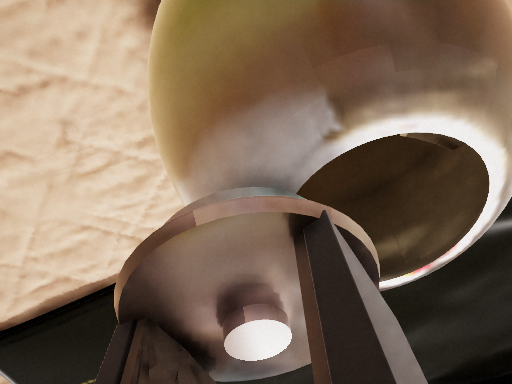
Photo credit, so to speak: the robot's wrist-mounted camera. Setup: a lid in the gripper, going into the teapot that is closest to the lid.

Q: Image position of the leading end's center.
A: (244, 261)
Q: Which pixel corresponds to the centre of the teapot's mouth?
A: (385, 219)
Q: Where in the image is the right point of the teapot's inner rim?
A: (490, 185)
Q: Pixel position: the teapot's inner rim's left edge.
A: (283, 251)
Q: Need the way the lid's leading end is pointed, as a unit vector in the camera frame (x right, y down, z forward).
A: [-0.15, -0.63, 0.76]
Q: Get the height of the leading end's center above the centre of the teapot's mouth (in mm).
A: 1.1
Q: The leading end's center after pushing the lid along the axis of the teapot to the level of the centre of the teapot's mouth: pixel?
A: (243, 256)
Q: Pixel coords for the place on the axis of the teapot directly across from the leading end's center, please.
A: (387, 223)
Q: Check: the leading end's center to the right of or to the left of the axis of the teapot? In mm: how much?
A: 27.3 mm left
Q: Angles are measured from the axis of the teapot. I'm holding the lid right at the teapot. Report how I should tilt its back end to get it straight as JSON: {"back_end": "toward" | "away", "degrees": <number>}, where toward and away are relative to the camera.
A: {"back_end": "away", "degrees": 3}
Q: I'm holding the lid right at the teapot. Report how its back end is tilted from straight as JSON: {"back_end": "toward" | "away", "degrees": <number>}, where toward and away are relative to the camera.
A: {"back_end": "toward", "degrees": 3}
